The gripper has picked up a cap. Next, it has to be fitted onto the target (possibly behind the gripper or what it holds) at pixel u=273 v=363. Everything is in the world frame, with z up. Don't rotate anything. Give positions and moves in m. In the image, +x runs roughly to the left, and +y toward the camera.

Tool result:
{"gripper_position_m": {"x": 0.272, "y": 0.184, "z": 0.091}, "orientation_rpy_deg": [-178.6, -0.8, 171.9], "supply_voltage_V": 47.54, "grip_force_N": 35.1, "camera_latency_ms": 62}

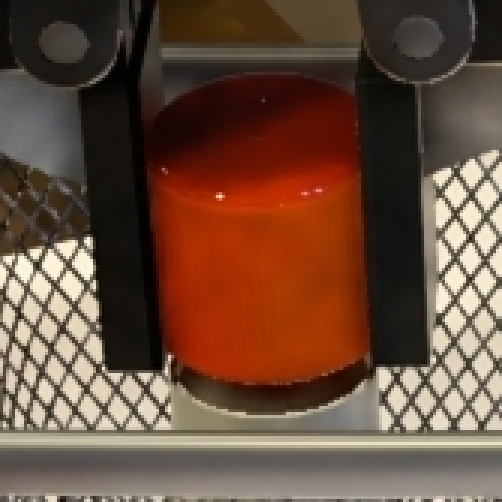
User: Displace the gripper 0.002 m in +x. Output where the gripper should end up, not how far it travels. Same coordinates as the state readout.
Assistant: {"x": 0.274, "y": 0.184, "z": 0.091}
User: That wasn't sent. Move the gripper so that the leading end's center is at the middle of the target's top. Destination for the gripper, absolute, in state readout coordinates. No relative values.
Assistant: {"x": 0.273, "y": 0.188, "z": 0.087}
